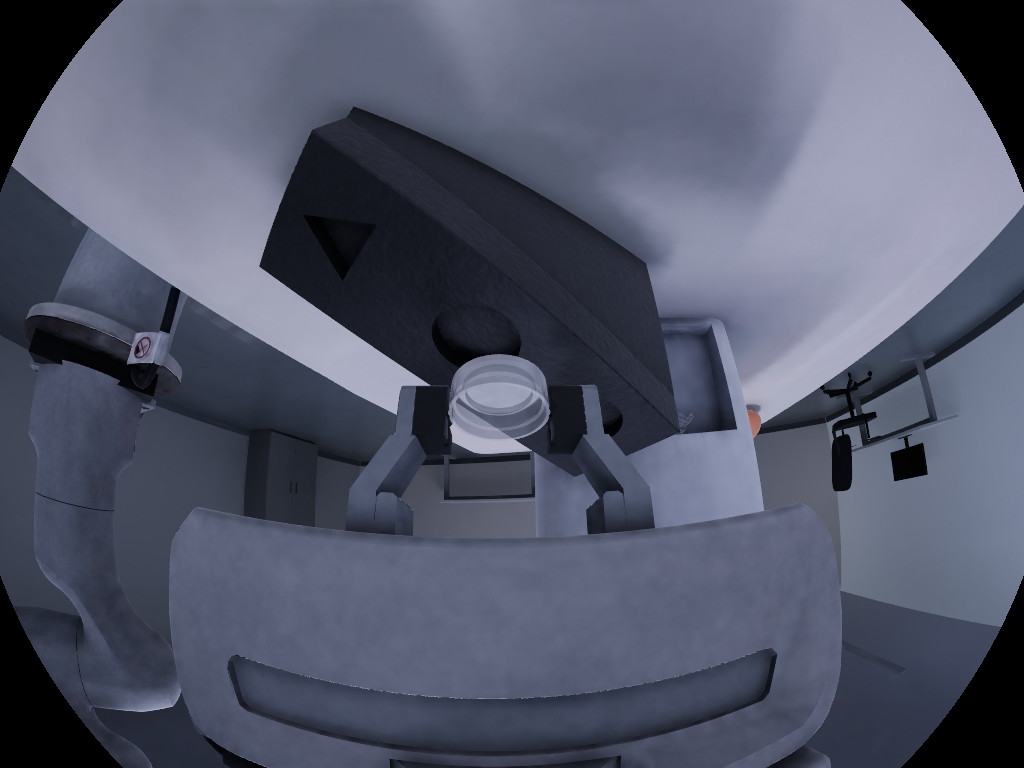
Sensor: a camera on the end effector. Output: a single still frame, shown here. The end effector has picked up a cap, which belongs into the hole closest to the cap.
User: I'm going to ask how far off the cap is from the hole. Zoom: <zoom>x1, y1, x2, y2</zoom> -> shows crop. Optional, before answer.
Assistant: <zoom>350, 210, 630, 490</zoom>
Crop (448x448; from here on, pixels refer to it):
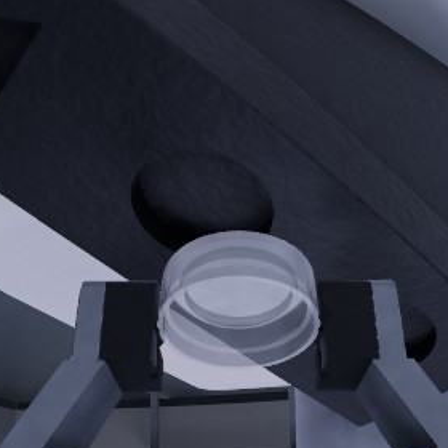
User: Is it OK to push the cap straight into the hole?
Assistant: Not yet. Swing the cap's back end 10° left, pivoting on its leading end. Shift the cap 12.1 mm left and 2.3 mm towards the camera. Then slide it straight in.
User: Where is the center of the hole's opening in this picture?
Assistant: (200, 208)
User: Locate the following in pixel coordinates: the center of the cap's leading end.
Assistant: (238, 280)
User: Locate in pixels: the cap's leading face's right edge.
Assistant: (310, 290)
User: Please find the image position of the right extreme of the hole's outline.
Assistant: (270, 228)
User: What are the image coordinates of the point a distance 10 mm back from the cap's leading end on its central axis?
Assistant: (238, 320)
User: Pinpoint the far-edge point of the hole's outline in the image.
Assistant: (189, 257)
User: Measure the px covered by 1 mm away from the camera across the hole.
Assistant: 3.3
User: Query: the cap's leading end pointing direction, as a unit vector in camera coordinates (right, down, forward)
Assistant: [-0.02, -0.77, 0.63]
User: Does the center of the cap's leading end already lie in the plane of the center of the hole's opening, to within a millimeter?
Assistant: No
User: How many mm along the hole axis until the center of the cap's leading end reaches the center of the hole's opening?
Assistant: 15.7 mm
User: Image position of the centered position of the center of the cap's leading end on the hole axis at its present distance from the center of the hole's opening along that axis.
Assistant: (184, 257)
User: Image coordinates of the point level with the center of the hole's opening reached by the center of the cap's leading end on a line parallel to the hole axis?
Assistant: (250, 230)
